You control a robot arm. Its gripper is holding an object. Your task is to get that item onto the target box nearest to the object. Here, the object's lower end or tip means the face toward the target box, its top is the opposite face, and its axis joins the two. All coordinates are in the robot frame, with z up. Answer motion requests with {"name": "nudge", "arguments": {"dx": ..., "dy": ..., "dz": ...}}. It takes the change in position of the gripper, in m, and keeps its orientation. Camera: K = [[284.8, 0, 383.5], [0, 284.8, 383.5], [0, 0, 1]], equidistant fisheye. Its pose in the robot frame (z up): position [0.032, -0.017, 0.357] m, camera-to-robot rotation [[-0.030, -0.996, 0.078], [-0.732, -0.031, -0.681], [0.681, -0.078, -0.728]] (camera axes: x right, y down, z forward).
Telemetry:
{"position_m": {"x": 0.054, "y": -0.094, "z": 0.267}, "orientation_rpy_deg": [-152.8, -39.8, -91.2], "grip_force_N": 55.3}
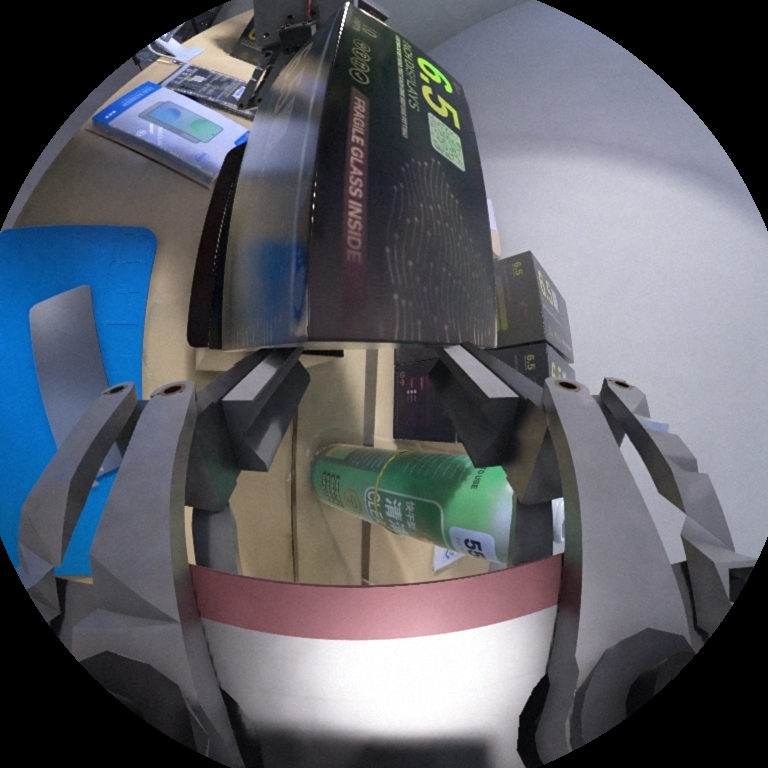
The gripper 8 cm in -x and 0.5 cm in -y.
{"name": "nudge", "arguments": {"dx": -0.080, "dy": -0.005, "dz": 0.000}}
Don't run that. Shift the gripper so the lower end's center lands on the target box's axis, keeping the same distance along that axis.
{"name": "nudge", "arguments": {"dx": 0.000, "dy": 0.000, "dz": 0.000}}
